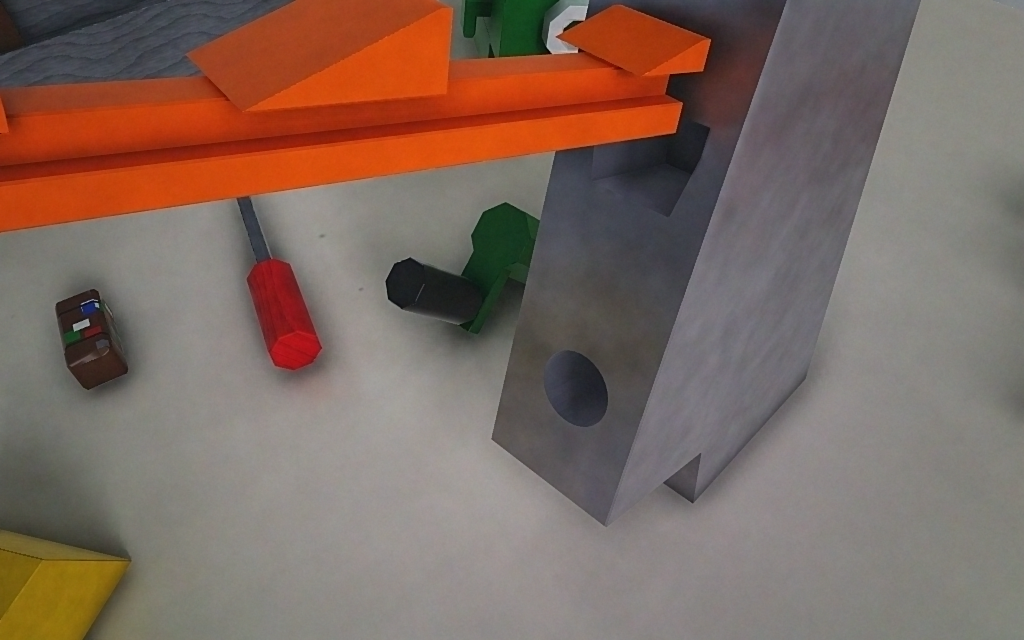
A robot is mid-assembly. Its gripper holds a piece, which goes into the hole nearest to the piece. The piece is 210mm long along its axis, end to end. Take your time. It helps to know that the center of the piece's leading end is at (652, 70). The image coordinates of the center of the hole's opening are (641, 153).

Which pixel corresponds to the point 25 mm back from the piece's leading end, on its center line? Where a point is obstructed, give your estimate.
(525, 80)

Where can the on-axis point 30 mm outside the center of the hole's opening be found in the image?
(527, 178)

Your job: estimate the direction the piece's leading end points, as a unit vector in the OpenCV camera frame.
[0.82, -0.23, 0.53]

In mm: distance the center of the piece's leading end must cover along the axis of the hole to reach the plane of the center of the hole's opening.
4.2 mm

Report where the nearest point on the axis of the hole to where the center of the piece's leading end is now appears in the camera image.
(627, 156)

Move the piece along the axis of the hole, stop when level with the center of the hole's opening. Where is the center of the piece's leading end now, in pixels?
(666, 69)

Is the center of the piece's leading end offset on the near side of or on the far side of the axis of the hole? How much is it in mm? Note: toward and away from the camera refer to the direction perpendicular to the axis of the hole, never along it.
Near side, 6.4 mm

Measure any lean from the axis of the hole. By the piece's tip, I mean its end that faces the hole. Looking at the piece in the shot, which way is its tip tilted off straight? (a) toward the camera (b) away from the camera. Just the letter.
a

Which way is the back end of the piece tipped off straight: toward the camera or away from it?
The back end is tipped away from the camera.

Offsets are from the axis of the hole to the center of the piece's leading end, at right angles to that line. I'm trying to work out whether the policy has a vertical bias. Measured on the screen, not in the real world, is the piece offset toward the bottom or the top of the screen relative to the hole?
Top

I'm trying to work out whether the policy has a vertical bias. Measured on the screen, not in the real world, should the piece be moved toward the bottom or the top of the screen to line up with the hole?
Bottom
